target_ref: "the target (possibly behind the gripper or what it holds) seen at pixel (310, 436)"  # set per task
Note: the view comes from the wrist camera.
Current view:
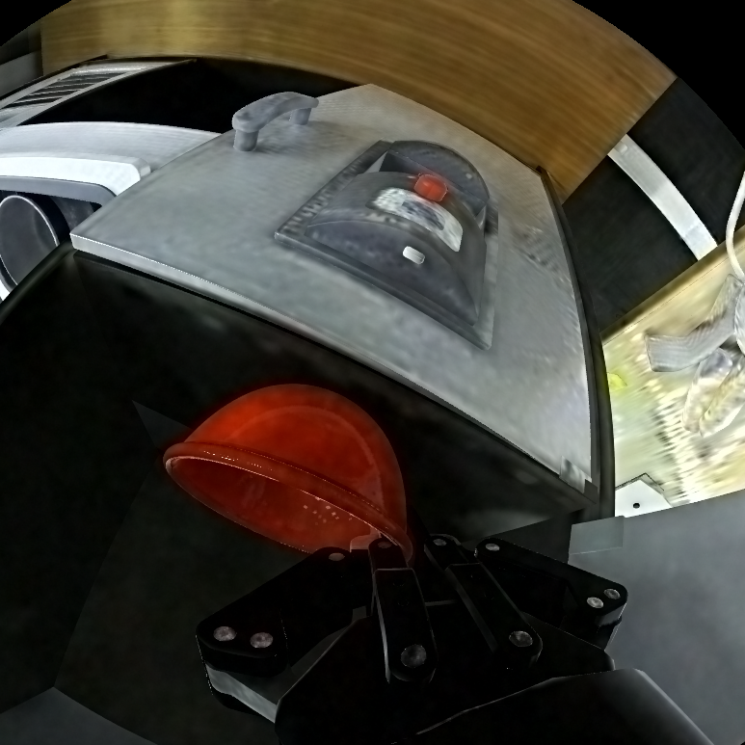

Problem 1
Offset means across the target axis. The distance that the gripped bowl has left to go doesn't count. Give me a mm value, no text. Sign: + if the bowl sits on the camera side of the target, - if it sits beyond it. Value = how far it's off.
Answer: 28.8

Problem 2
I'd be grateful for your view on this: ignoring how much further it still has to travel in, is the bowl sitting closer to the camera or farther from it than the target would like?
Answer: closer

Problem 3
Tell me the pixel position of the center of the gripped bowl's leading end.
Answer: (322, 421)

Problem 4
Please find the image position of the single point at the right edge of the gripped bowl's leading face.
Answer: (378, 445)

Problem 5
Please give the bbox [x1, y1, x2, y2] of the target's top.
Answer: [71, 254, 598, 545]

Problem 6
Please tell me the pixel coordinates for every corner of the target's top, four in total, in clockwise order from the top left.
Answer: (71, 254), (598, 504), (449, 545), (131, 399)

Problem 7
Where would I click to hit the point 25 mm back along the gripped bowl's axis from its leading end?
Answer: (303, 467)

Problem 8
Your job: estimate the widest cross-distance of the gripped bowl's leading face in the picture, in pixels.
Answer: 123

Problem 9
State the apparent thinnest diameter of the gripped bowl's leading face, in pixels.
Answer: 60

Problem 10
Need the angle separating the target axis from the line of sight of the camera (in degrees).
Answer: 64

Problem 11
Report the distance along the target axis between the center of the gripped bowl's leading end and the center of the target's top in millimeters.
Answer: 4.2 mm

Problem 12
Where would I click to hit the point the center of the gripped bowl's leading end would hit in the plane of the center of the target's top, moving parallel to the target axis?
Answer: (325, 414)

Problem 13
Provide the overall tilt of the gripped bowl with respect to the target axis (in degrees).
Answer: 1
